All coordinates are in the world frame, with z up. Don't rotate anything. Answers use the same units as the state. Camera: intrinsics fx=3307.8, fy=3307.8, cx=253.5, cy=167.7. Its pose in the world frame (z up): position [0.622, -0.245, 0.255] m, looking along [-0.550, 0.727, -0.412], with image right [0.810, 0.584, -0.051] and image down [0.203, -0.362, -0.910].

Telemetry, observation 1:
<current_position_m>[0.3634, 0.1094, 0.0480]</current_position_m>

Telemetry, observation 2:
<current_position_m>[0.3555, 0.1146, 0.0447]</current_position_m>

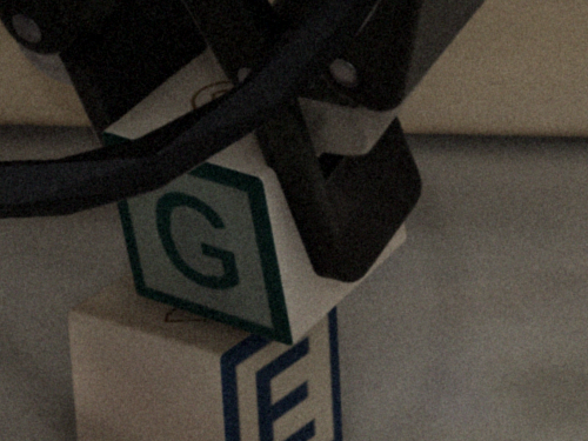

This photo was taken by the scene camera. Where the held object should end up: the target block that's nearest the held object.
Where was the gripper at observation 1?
[0.3634, 0.1094, 0.0480]

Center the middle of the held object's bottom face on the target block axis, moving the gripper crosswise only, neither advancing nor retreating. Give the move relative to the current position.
[-0.0117, -0.0027, 0.0000]
